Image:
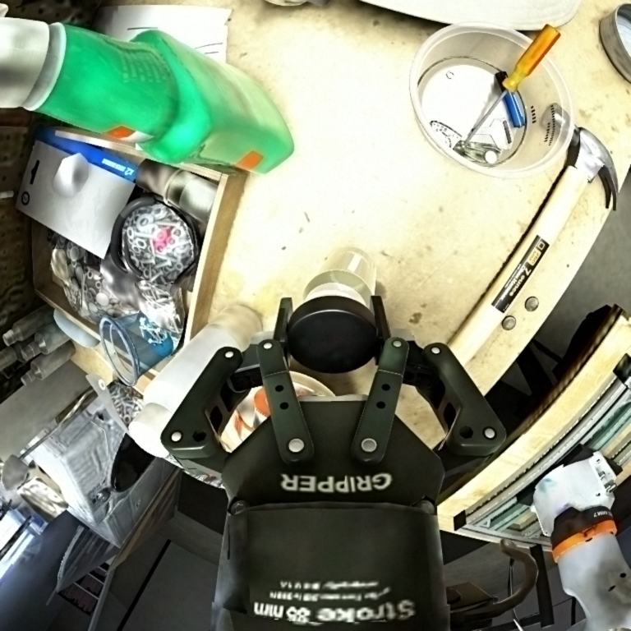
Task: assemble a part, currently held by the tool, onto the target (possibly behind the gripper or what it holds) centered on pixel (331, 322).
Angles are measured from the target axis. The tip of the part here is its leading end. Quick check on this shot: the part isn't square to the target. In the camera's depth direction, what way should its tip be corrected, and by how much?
Away from the camera, 13°
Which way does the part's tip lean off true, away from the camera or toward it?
Toward
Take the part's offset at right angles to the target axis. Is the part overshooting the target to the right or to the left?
right
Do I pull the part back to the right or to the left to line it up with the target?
left
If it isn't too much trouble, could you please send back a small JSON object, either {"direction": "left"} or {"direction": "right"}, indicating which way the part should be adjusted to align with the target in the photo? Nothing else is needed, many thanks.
{"direction": "left"}
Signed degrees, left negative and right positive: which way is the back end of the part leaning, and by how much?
+12°
